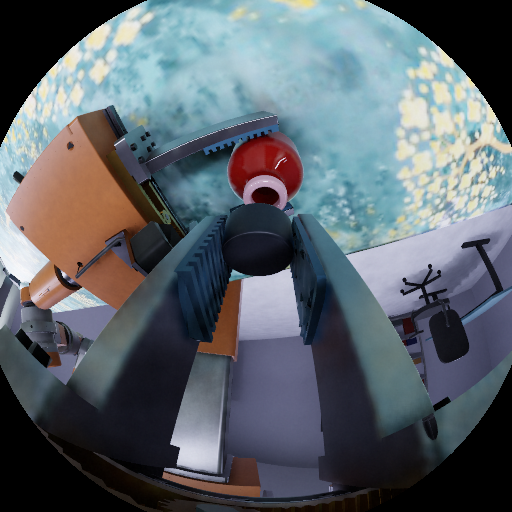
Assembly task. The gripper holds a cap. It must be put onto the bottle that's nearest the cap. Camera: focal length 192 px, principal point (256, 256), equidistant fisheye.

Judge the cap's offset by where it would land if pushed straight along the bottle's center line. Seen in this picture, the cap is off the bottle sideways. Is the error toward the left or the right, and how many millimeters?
Toward the left, 2.3 mm
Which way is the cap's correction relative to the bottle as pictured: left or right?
Right
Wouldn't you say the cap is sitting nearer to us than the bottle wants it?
Yes
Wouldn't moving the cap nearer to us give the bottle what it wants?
No
